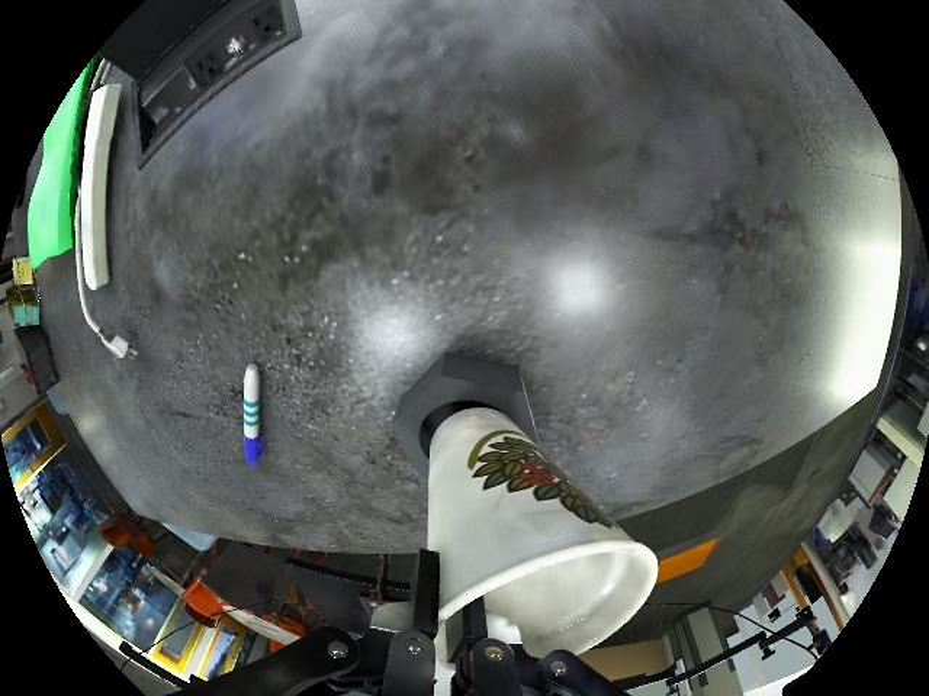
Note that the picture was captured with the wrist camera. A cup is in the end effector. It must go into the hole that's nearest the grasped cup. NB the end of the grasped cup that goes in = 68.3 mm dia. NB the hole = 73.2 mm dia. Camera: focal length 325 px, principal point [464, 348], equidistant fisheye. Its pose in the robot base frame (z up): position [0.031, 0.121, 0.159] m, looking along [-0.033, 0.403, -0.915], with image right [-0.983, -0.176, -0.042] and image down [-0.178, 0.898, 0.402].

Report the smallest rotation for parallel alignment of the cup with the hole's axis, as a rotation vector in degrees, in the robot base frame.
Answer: [-14, 9, 0]

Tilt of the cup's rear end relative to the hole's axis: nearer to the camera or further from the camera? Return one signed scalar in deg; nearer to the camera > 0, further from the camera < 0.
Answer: 13

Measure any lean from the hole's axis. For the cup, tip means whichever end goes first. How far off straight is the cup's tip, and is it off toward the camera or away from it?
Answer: 13°, away from the camera

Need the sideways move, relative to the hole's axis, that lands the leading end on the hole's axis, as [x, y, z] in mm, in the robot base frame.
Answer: [5.6, 3.4, 0.0]

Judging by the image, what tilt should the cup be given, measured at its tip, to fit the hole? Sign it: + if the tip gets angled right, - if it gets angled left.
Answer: 11°

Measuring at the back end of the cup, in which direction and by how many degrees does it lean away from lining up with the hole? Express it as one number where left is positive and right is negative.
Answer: -11°

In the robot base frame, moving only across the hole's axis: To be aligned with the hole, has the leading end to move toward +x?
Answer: Yes

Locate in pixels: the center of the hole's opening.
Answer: [467, 441]

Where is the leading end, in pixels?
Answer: [475, 448]

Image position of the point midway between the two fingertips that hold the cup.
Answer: [442, 570]

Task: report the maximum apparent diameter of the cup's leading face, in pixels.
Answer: 90

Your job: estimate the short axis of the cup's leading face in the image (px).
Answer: 76

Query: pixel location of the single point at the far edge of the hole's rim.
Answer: [466, 474]

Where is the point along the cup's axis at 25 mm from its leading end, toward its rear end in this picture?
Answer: [482, 466]

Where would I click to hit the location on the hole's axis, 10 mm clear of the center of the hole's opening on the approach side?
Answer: [466, 449]

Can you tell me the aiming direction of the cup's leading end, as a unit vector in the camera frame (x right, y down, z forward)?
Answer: [-0.16, -0.20, 0.97]

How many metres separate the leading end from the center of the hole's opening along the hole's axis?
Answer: 0.0106 m

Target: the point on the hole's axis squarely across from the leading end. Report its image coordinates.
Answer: [466, 450]

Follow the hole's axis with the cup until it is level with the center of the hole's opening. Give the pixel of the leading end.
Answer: [475, 438]
